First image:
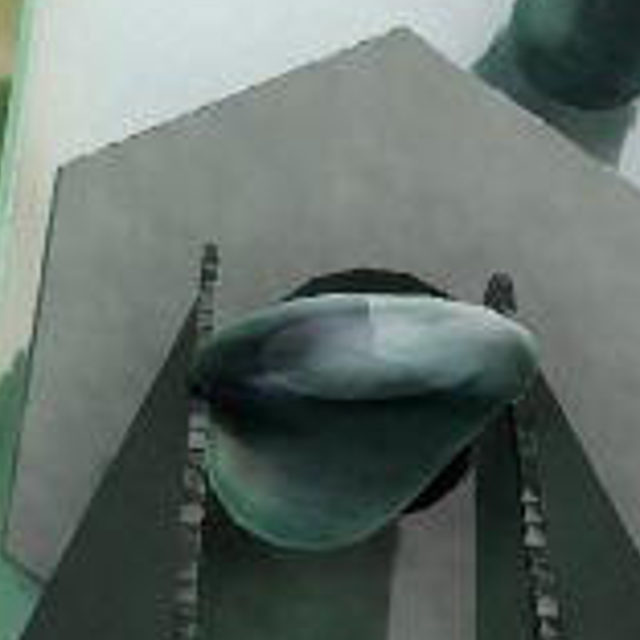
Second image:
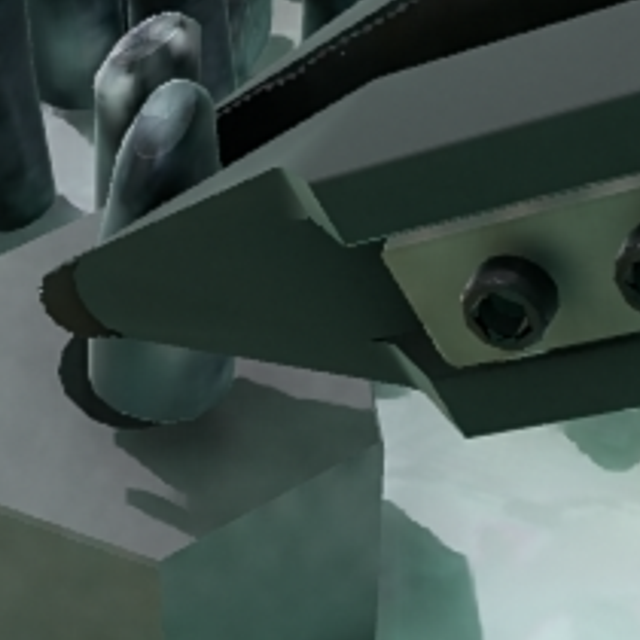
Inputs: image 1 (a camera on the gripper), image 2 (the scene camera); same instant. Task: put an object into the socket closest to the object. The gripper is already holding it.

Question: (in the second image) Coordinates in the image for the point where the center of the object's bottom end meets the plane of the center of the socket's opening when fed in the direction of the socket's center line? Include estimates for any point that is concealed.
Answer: (162, 400)

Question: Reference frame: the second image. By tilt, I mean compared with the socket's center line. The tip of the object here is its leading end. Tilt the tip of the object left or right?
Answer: Right

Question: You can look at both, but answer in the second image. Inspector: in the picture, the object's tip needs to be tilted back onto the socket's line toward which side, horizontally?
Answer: Right

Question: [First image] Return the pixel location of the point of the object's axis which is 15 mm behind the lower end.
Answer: (345, 393)

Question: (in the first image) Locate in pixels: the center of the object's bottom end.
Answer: (311, 438)

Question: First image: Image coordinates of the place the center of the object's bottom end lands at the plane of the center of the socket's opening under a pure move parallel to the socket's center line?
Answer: (308, 446)

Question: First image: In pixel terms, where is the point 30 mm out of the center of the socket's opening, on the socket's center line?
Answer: (425, 251)

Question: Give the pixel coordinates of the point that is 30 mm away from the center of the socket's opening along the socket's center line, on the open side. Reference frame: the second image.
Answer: (124, 60)

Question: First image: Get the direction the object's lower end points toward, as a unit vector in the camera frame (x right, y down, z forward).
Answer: [-0.10, 0.33, 0.94]

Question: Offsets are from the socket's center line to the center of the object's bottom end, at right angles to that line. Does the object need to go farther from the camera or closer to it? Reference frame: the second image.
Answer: Farther from the camera, by 4.0 mm.

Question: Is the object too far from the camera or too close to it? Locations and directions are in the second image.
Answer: Too close to the camera, by 4.0 mm.

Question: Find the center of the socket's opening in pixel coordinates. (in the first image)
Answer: (369, 390)

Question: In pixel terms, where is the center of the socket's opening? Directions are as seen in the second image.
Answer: (141, 364)

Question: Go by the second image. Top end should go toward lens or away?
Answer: toward

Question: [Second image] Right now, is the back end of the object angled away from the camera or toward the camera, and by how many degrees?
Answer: Away from the camera, 1.8 degrees

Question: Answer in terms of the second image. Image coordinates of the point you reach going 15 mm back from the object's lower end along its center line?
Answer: (164, 224)

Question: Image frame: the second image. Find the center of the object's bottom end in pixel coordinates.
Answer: (161, 375)

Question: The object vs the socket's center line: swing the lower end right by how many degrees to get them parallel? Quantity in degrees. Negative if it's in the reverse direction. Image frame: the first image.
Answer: +2.8

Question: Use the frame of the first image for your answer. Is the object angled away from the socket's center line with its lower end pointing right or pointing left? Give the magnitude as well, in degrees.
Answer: 2.8 deg left
